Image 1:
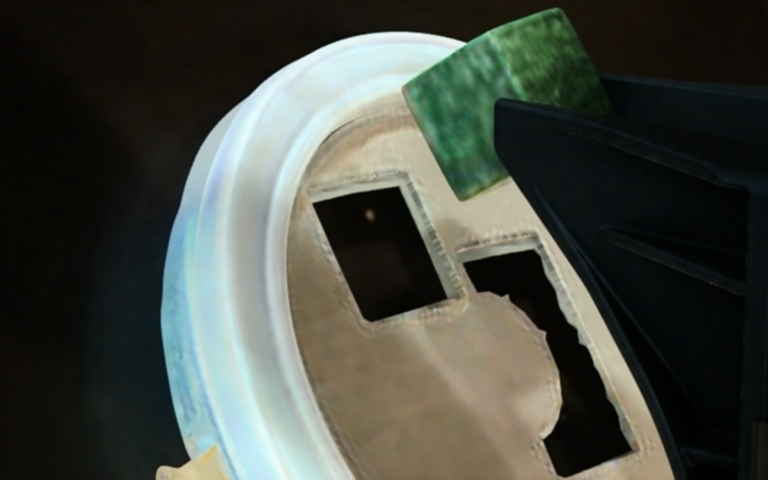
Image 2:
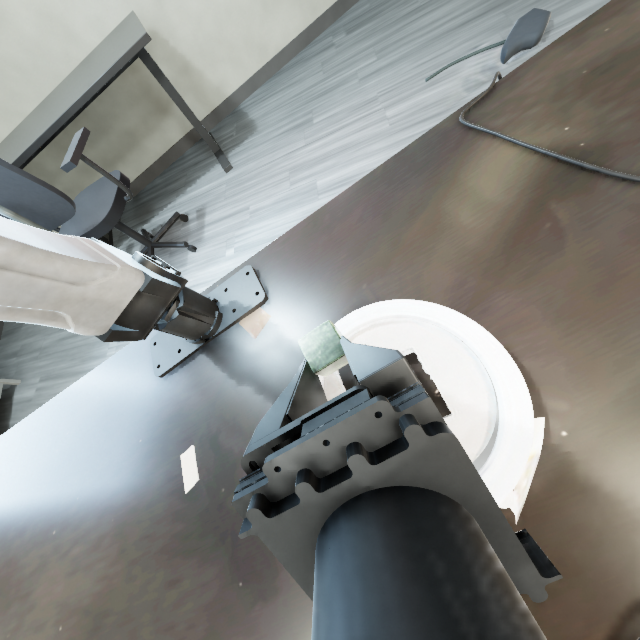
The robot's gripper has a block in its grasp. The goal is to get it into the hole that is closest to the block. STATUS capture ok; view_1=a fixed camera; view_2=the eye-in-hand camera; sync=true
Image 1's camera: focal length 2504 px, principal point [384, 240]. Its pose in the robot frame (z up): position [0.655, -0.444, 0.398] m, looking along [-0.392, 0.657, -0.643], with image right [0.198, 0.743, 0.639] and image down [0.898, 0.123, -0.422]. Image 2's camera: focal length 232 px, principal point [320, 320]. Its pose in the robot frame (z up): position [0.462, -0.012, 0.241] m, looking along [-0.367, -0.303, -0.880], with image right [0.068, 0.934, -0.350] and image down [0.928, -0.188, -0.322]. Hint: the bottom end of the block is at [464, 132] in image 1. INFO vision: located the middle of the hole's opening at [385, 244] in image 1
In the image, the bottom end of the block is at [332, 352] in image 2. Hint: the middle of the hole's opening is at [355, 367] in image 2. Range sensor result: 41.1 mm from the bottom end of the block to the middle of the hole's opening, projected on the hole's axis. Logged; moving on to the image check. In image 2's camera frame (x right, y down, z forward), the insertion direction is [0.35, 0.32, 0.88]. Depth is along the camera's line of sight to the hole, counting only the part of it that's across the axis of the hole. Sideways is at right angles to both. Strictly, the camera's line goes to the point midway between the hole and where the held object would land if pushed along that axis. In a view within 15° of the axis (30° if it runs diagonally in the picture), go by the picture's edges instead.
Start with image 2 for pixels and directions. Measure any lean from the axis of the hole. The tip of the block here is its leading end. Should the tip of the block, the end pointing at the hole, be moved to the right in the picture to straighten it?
Yes
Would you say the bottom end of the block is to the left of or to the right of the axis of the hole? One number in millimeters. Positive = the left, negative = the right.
10.3
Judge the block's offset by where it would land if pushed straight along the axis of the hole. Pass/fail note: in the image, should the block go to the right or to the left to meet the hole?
To the right
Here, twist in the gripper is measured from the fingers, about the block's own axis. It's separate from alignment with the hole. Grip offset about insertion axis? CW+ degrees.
-1.9°
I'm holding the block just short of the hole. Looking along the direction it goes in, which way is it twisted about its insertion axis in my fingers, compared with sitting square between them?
Counterclockwise
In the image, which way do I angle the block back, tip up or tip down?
Tip down
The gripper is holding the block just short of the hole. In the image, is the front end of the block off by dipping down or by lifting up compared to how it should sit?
up
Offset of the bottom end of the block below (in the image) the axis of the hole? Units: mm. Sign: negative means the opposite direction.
-6.6
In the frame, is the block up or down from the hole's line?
It's up from the line in the frame.
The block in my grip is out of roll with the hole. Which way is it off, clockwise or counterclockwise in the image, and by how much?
Counterclockwise, by 6.3°.
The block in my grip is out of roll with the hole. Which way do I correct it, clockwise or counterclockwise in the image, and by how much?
Clockwise, by 6.3°.
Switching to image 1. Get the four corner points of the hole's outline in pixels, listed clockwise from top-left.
[303, 190], [404, 168], [465, 296], [365, 324]
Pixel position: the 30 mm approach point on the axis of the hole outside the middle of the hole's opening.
[470, 188]
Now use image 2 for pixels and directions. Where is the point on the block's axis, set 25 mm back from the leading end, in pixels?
[323, 347]
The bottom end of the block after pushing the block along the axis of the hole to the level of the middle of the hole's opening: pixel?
[345, 360]
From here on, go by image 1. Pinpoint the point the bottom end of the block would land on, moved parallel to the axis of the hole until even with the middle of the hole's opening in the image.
[348, 211]
